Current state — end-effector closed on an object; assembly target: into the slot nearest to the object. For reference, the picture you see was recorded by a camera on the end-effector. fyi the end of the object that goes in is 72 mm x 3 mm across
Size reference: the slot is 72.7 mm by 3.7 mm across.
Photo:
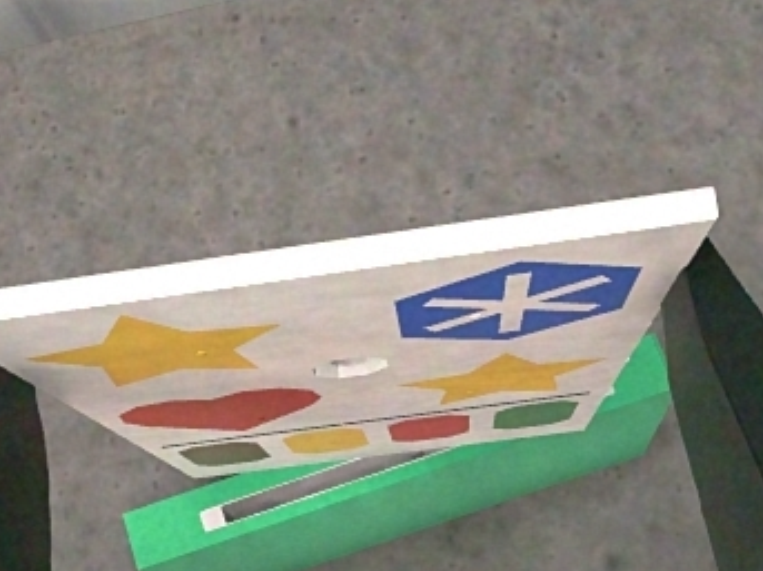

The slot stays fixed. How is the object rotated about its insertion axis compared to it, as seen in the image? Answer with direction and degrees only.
clockwise 12 degrees
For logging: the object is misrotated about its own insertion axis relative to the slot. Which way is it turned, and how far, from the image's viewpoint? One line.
clockwise 12 degrees
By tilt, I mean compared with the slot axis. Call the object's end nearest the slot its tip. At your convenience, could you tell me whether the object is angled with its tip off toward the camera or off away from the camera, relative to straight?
Away
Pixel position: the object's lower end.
(384, 446)
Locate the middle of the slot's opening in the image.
(405, 453)
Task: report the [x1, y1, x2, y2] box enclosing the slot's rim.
[220, 381, 593, 524]
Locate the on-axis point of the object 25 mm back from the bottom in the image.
(374, 421)
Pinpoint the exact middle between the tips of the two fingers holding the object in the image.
(330, 271)
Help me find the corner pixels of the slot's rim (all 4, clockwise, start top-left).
(220, 506), (586, 381), (593, 399), (226, 524)
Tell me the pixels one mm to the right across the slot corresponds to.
5.3
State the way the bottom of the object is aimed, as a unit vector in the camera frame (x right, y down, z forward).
[0.11, 0.14, 0.98]
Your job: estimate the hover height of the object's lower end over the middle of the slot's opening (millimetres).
7.0
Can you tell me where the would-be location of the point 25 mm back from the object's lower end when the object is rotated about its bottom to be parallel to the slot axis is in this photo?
(372, 403)
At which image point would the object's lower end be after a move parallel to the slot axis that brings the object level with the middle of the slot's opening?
(387, 457)
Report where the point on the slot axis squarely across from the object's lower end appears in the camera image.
(402, 442)
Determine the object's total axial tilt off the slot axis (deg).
7
